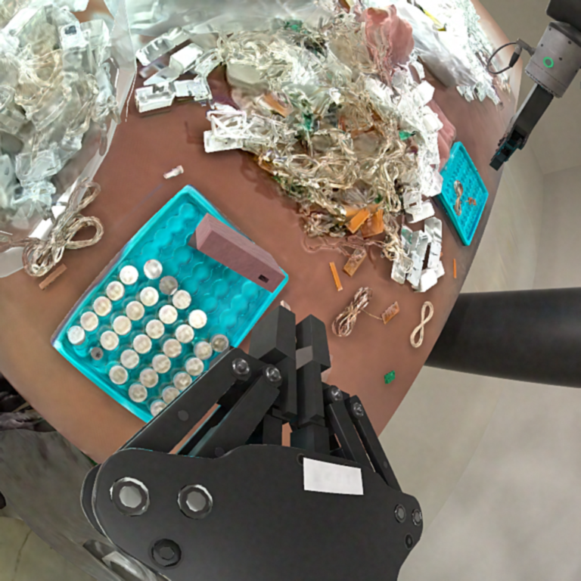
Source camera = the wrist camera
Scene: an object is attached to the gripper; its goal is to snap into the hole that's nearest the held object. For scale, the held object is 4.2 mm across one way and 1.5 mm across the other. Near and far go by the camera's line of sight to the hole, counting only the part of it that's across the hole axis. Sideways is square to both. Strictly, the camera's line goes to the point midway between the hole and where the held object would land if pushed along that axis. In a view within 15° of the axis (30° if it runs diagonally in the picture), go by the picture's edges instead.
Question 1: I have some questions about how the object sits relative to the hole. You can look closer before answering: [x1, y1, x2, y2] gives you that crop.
[210, 230, 310, 330]
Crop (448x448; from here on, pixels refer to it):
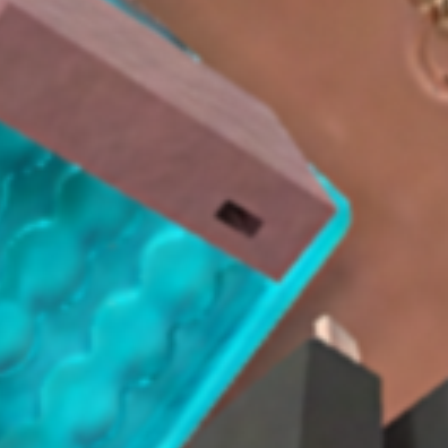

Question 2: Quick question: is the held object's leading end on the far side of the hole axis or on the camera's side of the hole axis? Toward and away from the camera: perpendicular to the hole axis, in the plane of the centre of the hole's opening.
Far side

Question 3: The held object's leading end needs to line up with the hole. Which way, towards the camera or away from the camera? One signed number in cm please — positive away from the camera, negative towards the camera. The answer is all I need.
-0.3

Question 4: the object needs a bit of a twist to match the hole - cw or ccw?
ccw

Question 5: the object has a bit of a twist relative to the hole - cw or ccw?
cw

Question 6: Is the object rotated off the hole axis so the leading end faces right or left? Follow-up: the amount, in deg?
Hard to tell from this view: somewhere between 13° left and 23° right. I'd look again from closer, or from another side.

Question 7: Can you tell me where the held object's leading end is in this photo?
(335, 331)

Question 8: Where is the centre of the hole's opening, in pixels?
(239, 219)

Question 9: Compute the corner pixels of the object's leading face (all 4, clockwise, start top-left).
(313, 322), (326, 312), (356, 341), (343, 350)

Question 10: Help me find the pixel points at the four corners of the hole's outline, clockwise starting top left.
(226, 198), (265, 221), (251, 239), (213, 216)

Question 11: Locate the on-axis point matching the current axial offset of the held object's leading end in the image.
(295, 325)

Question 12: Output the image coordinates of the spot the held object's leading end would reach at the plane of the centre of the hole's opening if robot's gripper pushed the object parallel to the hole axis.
(275, 226)
